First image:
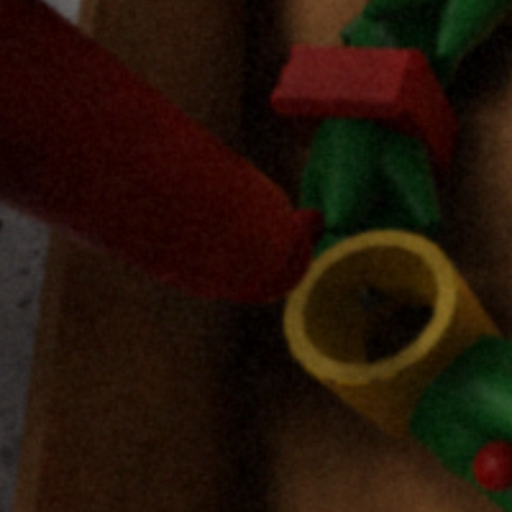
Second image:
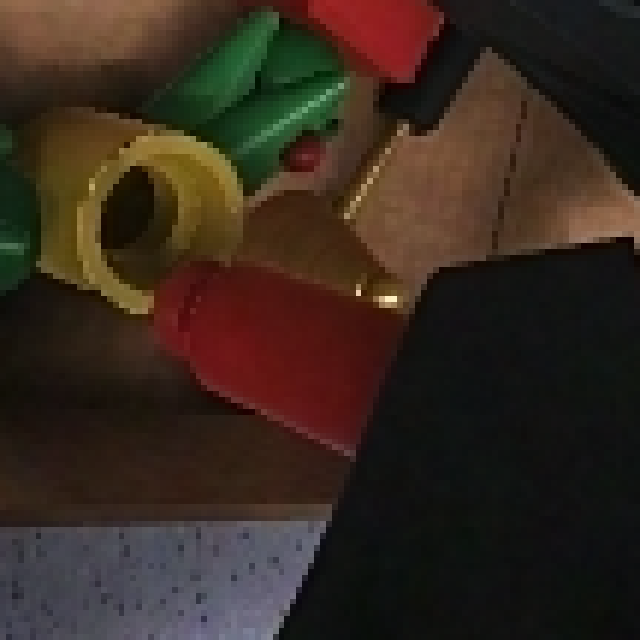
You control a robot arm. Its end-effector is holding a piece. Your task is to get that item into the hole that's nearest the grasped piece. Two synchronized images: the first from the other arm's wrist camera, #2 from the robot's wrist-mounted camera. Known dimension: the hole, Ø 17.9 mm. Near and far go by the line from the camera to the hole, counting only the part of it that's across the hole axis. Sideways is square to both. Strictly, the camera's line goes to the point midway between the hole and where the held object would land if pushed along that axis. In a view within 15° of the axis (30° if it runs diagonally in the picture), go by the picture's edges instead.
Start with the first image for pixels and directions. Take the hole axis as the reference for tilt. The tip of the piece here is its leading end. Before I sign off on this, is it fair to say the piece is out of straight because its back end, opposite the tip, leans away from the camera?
No
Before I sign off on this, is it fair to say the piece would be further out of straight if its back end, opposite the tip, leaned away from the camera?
No
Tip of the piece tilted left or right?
Right
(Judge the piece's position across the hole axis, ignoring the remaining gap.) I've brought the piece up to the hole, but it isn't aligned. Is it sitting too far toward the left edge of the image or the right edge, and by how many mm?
The left edge, 5.4 mm
